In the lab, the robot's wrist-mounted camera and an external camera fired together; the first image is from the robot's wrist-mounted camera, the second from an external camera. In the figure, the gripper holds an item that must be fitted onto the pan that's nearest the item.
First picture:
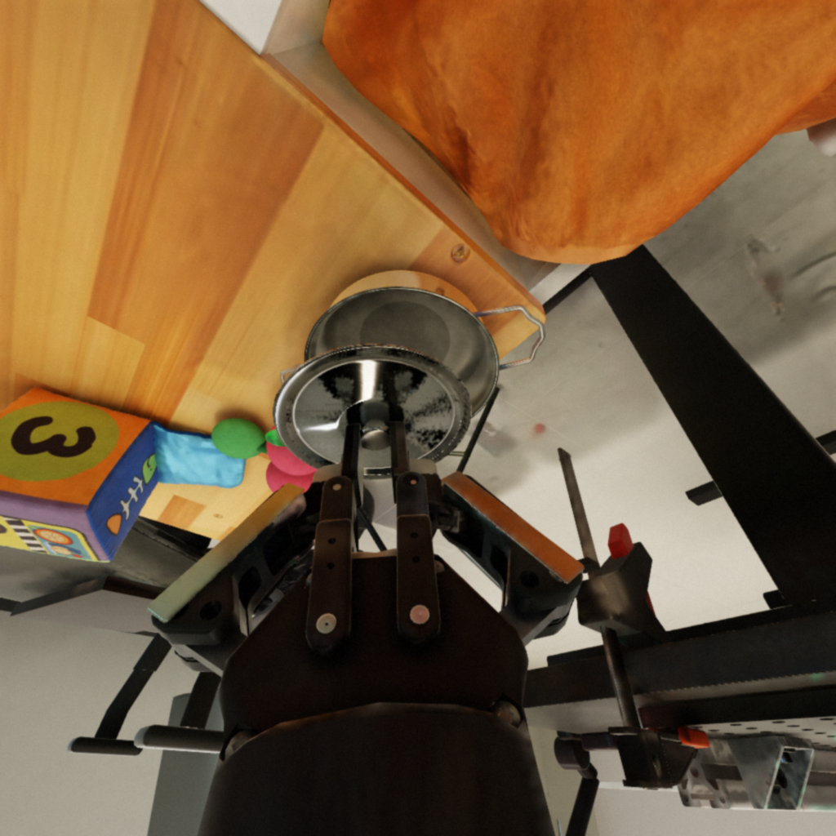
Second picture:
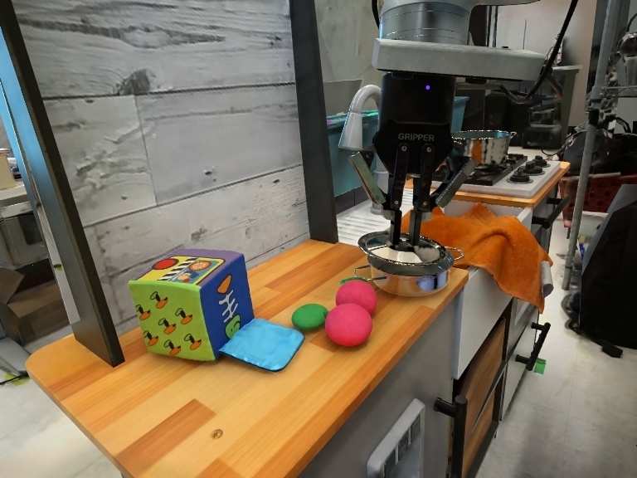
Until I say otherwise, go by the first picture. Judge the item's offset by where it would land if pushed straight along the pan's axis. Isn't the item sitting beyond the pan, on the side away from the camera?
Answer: Yes

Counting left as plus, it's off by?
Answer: 10.8 mm

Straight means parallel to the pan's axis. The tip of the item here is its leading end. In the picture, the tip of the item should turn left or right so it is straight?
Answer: right
